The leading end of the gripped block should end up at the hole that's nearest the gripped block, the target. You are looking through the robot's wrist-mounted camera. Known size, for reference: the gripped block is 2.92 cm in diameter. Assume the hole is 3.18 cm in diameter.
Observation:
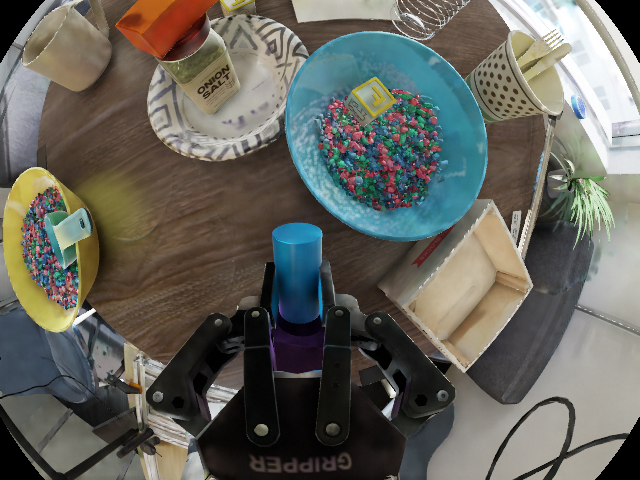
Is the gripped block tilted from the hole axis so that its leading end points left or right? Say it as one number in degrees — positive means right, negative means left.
9
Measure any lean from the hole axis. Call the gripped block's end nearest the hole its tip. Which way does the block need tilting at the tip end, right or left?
Left
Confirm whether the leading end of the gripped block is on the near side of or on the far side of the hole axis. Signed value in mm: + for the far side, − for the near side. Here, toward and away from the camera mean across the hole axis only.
6.6
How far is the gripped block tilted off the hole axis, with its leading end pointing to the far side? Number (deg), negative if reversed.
5
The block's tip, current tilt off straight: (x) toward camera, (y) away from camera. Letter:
y
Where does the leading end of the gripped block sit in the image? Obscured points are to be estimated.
(300, 309)
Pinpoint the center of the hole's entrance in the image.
(299, 320)
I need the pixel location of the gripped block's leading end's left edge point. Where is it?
(279, 308)
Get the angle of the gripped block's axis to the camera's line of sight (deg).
48 degrees
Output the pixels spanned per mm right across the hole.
1.4
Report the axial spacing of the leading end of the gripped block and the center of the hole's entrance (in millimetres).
4.6 mm
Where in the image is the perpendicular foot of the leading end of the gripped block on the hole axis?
(300, 315)
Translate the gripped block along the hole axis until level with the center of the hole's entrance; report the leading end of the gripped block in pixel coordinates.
(299, 314)
